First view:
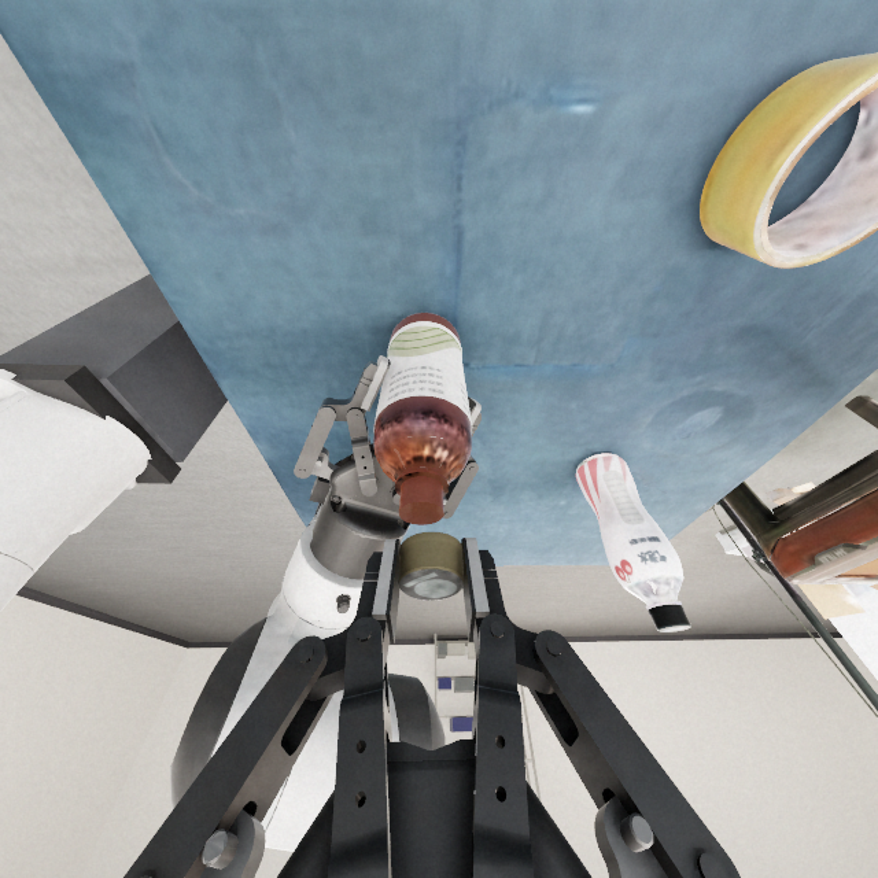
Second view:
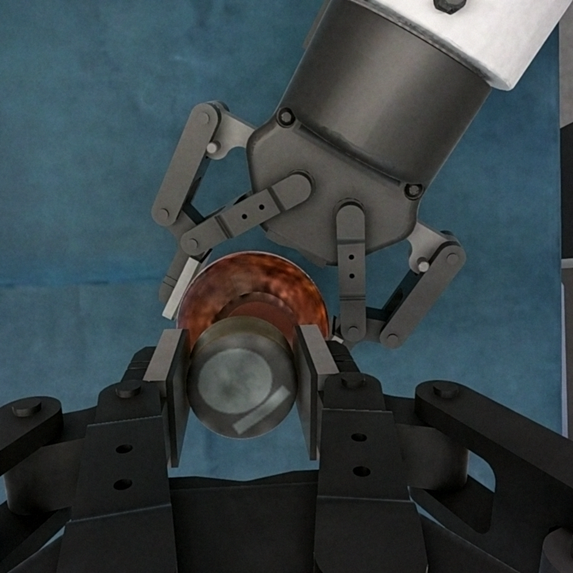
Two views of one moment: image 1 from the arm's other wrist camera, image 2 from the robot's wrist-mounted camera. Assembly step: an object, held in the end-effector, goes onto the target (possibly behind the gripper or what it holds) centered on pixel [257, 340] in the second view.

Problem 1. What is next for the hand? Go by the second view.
Tilt the object's back end 8 deg up in the image, pivoting on its leading end. Move the object 5.4 mm right and 5.6 mm up in the image. Then slide it straight on.
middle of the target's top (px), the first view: [421, 514]
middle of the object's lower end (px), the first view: [431, 550]
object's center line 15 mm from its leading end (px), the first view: [431, 580]
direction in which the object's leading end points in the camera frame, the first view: [-0.02, -0.62, 0.78]
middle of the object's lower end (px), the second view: [242, 367]
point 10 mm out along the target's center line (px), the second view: [258, 343]
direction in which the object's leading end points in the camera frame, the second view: [-0.09, -0.14, 0.99]
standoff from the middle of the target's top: 22.7 mm
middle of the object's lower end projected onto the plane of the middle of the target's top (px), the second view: [241, 357]
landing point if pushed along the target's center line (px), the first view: [431, 508]
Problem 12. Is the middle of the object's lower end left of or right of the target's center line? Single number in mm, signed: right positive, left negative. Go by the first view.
5.4
